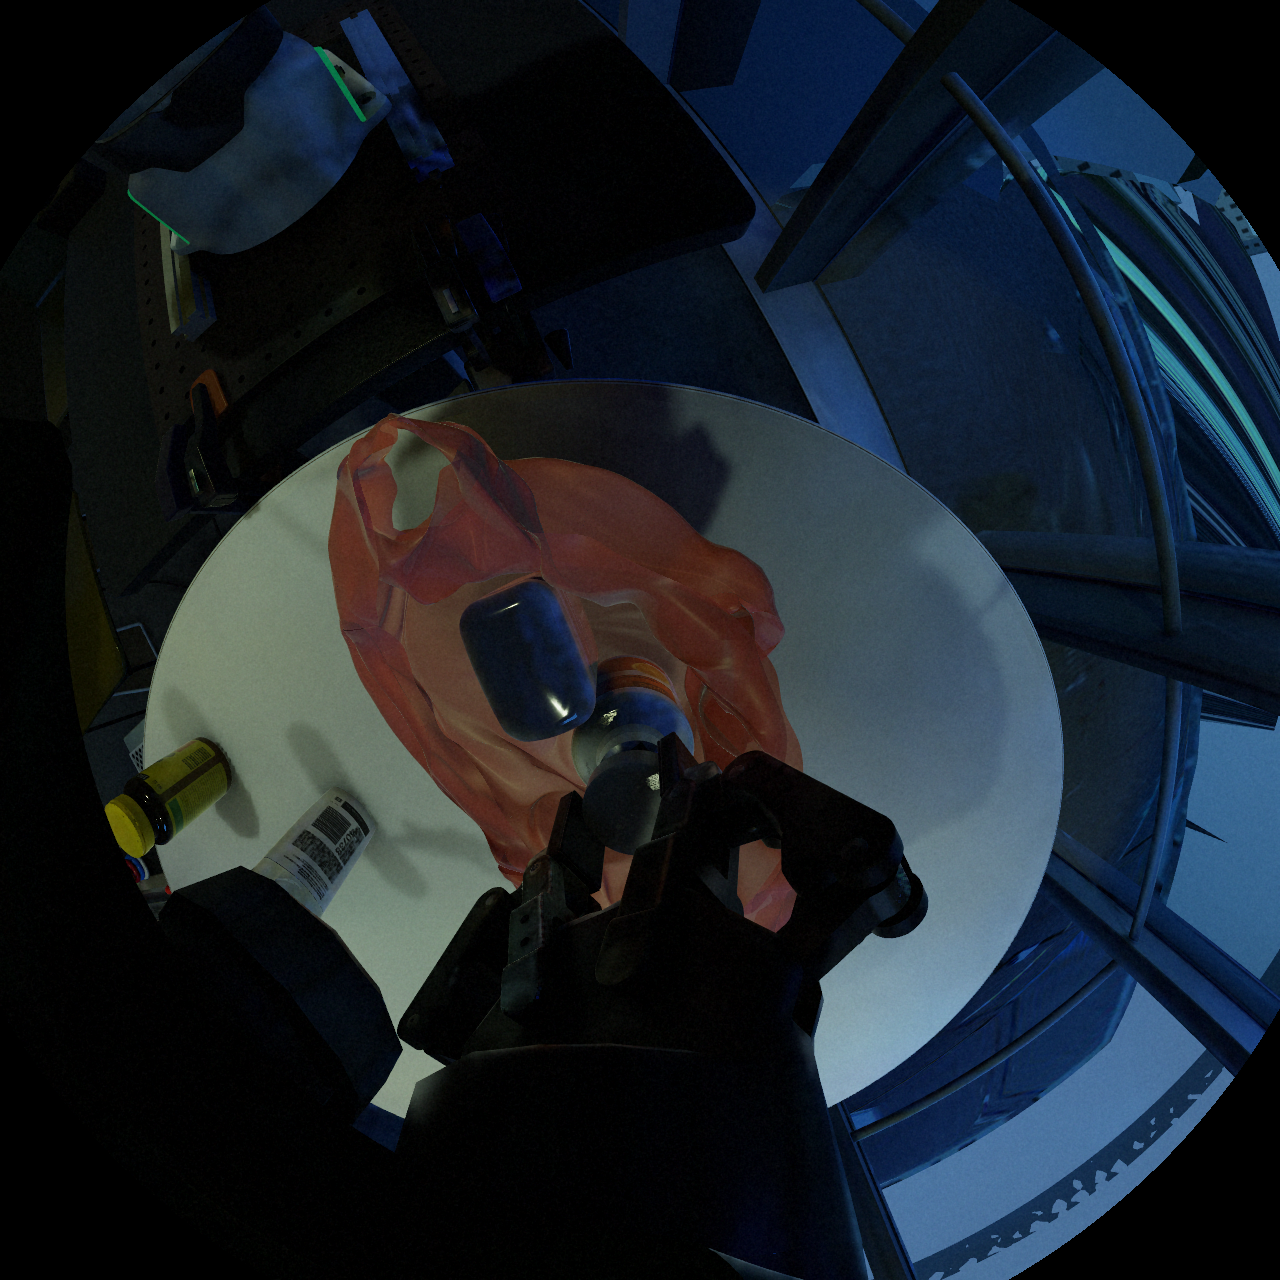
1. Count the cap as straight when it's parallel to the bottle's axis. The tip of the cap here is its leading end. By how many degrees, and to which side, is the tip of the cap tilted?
6° to the right
